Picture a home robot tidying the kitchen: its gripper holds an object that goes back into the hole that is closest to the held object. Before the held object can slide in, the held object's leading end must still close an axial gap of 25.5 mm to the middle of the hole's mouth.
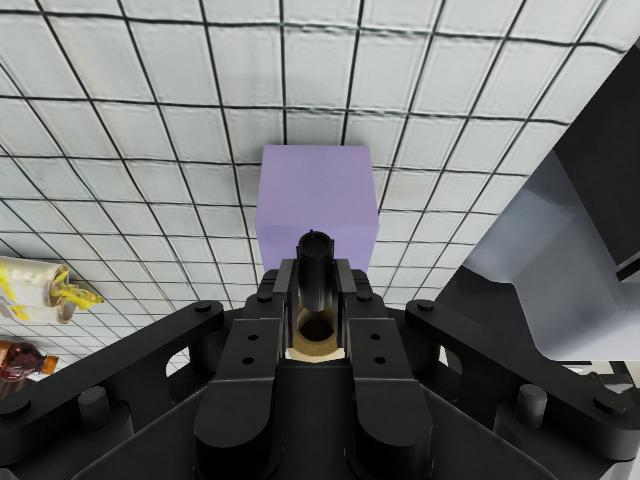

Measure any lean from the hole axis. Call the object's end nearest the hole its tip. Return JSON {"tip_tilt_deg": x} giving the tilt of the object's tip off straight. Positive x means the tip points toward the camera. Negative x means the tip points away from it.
{"tip_tilt_deg": 5.0}

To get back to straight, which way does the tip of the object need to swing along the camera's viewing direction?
Away from the camera

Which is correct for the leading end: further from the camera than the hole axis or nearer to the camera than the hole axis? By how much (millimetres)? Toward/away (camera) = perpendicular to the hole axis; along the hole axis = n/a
Further, 2.9 mm

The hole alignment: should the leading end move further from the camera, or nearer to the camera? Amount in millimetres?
Nearer, 2.9 mm

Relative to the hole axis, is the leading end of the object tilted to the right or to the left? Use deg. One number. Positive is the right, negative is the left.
+0.3

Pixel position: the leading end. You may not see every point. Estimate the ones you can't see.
(315, 297)

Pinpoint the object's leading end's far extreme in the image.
(315, 283)

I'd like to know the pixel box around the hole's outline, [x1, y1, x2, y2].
[297, 304, 336, 341]

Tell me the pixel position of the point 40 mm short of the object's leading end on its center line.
(315, 246)

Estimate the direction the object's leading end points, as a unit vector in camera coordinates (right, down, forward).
[-0.01, 0.63, 0.78]

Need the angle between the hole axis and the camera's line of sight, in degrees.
21.0°

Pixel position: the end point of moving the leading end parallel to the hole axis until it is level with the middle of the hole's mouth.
(315, 317)
